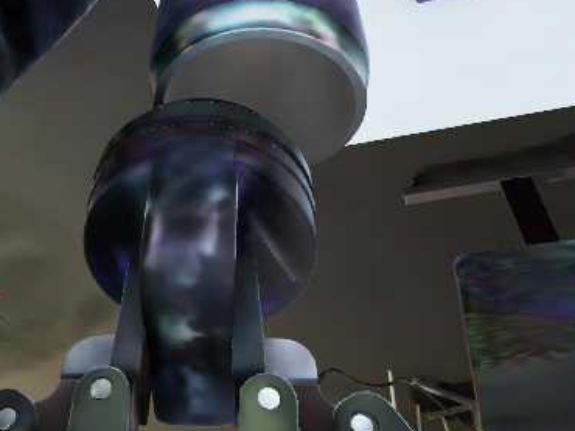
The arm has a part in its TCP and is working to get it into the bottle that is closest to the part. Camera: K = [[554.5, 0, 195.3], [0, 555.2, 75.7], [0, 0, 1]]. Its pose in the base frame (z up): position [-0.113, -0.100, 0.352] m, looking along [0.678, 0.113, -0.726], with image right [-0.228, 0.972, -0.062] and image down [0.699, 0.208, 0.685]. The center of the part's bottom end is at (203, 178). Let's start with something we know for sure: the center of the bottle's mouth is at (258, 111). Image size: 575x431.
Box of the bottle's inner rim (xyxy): [163, 38, 356, 169]
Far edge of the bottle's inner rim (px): (254, 170)
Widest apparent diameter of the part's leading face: 188 px
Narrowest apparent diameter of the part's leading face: 148 px
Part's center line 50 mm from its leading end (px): (196, 288)
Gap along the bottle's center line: 16.9 mm
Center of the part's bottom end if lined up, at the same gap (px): (259, 147)
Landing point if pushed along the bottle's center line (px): (205, 143)
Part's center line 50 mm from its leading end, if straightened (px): (195, 312)
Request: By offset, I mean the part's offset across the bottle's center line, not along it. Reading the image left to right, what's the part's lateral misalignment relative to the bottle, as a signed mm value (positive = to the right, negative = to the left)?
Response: -19.6 mm
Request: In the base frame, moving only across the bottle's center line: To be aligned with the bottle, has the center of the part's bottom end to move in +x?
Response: No
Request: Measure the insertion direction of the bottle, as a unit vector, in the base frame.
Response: [0.00, 0.00, -1.00]
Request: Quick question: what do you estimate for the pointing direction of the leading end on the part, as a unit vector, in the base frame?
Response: [0.25, 0.05, -0.97]
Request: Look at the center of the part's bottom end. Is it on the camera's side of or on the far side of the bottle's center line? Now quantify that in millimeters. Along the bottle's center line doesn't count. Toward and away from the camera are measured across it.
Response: Far side, 18.8 mm
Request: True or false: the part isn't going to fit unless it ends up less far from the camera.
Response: True
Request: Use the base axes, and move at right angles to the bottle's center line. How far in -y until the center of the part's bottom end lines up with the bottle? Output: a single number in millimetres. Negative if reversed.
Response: -14.1
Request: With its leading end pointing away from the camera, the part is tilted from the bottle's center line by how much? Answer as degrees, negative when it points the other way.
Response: 14.6
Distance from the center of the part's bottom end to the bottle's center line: 27.1 mm
